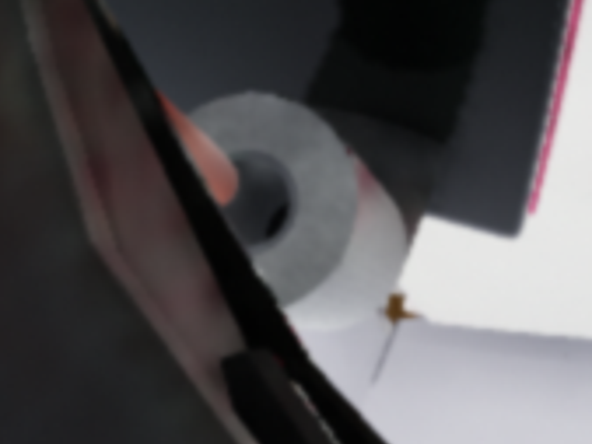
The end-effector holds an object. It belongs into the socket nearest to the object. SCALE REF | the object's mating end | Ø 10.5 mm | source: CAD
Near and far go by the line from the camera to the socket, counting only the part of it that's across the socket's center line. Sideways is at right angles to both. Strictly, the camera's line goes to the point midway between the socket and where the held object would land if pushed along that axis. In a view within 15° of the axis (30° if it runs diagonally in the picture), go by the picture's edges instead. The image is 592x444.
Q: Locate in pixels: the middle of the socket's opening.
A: (245, 202)

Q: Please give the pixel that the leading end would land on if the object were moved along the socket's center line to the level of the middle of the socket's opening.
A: (236, 195)

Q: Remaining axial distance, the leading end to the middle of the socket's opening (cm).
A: 0.95 cm

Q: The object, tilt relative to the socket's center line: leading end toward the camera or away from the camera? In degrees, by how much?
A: Unclear from this view: probably between 23 deg toward and 12 deg away. A closer look or another angle would help.

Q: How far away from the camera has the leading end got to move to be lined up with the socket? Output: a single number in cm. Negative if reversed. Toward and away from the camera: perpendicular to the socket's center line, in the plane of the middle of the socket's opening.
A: -0.16

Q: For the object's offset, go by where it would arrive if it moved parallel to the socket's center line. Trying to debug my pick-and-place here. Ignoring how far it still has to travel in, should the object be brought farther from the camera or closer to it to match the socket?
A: Closer

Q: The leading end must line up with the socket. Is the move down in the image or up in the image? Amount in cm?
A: down, 0.02 cm

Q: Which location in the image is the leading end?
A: (215, 183)

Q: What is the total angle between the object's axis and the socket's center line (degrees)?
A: 1 deg
